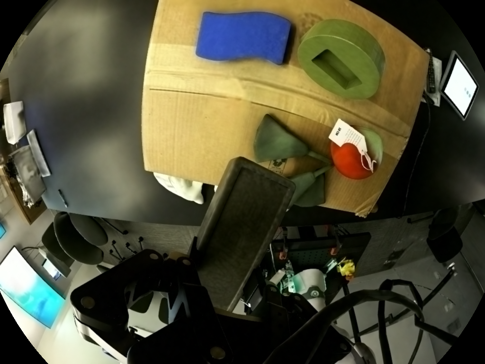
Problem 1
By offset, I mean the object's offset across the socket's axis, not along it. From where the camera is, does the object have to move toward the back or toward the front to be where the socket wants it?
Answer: back
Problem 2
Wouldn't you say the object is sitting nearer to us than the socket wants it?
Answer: Yes
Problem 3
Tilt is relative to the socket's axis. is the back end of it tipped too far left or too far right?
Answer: right
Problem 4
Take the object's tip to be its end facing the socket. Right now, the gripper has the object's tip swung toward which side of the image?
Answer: Left
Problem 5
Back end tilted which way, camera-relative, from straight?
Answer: Toward the camera.
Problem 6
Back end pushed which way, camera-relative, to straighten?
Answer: Away from the camera.
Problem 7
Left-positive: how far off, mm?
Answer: 14.6 mm
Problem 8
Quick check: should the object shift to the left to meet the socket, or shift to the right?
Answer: It should shift to the right.
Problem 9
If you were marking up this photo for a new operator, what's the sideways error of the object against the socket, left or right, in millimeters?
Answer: Left, 14.6 mm
